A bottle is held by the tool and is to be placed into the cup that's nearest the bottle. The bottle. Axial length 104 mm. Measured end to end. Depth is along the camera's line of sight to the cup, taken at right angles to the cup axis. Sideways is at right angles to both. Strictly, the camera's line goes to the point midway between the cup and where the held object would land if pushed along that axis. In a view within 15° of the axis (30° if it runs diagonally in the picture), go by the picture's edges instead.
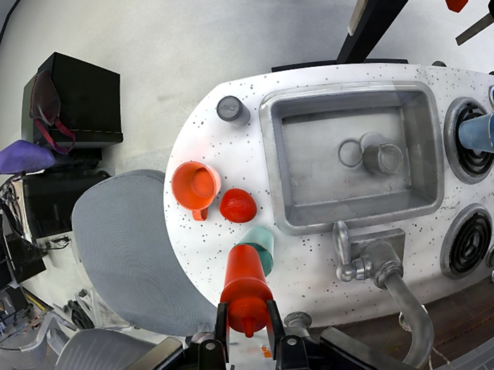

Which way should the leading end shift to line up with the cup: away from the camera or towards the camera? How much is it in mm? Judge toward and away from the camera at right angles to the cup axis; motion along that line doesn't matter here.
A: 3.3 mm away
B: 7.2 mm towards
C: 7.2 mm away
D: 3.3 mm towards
C
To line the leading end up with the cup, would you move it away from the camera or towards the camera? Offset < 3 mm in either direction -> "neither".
away
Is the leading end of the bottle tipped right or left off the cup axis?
left
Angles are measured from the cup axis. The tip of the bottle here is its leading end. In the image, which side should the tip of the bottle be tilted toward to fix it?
Right
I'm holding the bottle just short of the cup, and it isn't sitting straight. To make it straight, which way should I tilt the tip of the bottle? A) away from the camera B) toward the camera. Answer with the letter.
B
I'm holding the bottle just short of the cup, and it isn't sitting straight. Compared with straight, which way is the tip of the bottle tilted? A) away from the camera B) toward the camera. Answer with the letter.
A
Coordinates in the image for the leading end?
(243, 257)
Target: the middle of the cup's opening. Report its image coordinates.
(250, 262)
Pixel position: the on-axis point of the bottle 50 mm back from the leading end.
(245, 286)
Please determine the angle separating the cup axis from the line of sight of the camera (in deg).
30.8 deg
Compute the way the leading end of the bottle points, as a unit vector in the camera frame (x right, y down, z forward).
[-0.05, -0.14, 0.99]
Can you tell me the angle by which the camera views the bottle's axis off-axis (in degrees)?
27.4 deg
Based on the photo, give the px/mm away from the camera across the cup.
0.8
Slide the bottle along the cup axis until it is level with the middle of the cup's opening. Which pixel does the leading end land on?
(245, 254)
